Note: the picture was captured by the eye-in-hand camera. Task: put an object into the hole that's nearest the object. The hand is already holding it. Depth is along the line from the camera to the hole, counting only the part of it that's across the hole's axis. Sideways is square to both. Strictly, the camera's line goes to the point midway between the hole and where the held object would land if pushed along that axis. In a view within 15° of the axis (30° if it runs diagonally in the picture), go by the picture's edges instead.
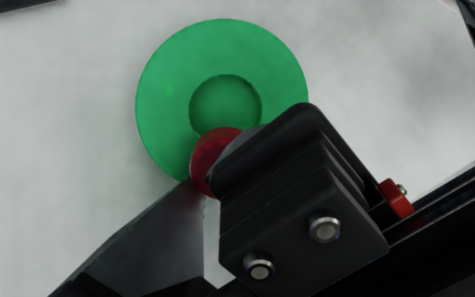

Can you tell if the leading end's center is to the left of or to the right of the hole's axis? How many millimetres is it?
Left, 10.1 mm
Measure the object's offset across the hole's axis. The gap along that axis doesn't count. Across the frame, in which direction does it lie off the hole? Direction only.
left
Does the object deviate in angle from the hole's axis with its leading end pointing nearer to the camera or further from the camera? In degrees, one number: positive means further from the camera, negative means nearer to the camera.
-4
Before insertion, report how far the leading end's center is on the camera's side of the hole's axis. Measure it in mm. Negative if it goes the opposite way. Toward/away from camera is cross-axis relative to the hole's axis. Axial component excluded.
-16.5
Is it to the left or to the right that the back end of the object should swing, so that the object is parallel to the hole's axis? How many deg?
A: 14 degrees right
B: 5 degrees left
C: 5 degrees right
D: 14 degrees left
A
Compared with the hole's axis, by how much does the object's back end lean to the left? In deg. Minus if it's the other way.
14
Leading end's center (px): (226, 158)
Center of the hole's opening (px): (225, 112)
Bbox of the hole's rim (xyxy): [188, 74, 262, 147]
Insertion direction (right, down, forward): [-0.18, -0.30, 0.94]
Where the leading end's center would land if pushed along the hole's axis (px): (224, 153)
